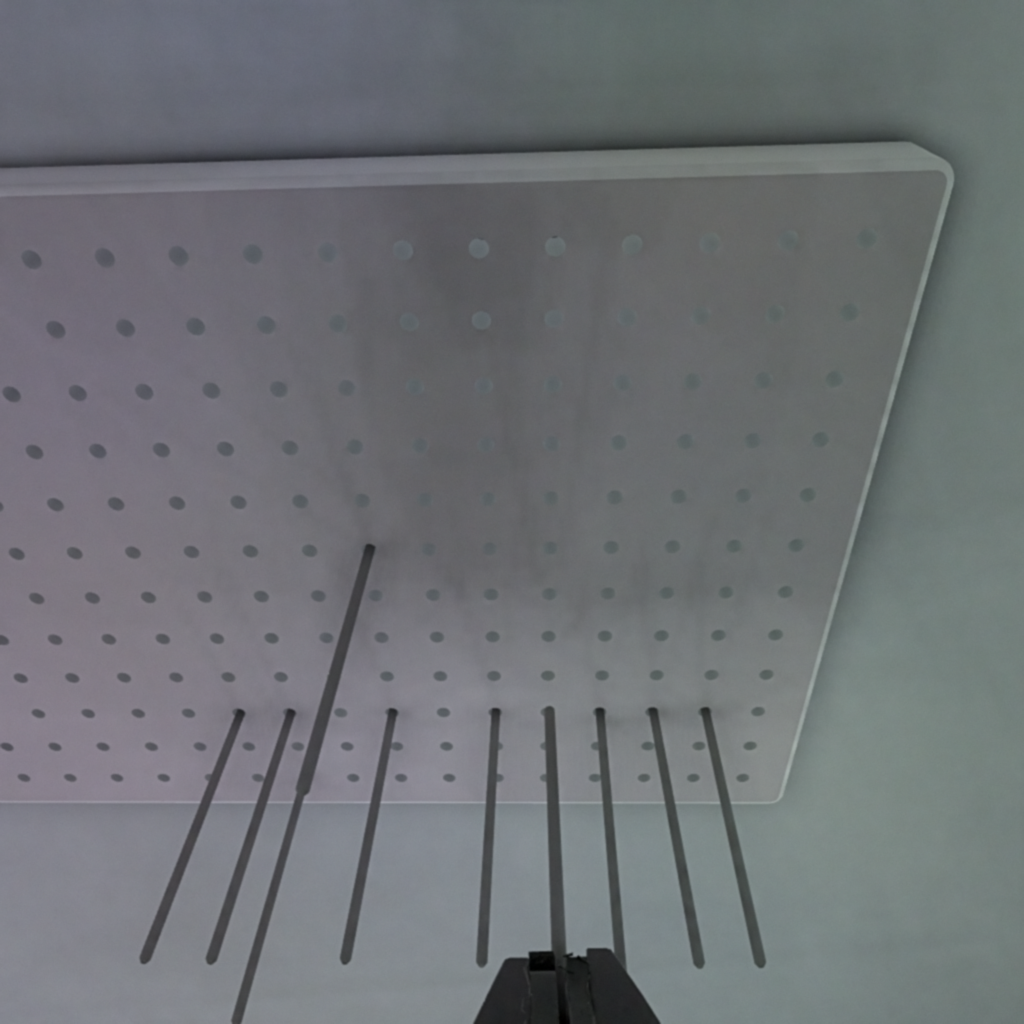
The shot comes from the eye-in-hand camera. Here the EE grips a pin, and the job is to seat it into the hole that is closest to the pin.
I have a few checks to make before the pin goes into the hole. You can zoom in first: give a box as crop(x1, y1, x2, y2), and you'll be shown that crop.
crop(390, 590, 690, 890)
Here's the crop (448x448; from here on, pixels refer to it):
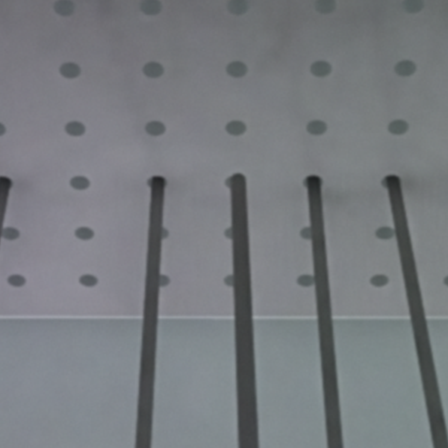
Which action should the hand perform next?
Tilt the pin's back end 11° to the far side, pivoting on its leading end. Then guide it straight in.
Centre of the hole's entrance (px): (237, 69)
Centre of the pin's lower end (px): (237, 176)
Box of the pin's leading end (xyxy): [230, 169, 245, 182]
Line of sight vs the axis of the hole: 43°
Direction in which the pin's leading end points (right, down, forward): [0.02, -0.40, 0.92]
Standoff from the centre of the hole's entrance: 0.0162 m
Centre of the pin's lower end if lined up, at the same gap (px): (238, 173)
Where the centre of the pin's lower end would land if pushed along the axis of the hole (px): (236, 71)
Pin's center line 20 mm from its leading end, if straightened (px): (240, 338)
